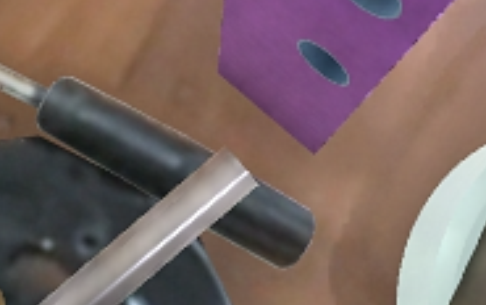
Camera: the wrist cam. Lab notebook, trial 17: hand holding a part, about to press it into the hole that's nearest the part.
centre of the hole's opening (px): (323, 62)
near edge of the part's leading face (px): (241, 164)
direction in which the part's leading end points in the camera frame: [0.76, -0.65, 0.01]

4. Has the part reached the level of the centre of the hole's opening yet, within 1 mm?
no
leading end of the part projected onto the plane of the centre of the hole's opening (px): (322, 73)
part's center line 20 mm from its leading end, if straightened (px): (173, 242)

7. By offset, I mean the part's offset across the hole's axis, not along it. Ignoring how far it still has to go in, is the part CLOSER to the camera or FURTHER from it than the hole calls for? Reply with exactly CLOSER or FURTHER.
FURTHER

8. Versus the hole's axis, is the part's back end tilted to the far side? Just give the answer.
yes

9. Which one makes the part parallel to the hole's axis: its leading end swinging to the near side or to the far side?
far side

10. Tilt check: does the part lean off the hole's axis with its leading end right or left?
right

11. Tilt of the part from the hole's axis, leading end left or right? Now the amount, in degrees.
7.9° right
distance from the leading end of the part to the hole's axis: 5.3 mm
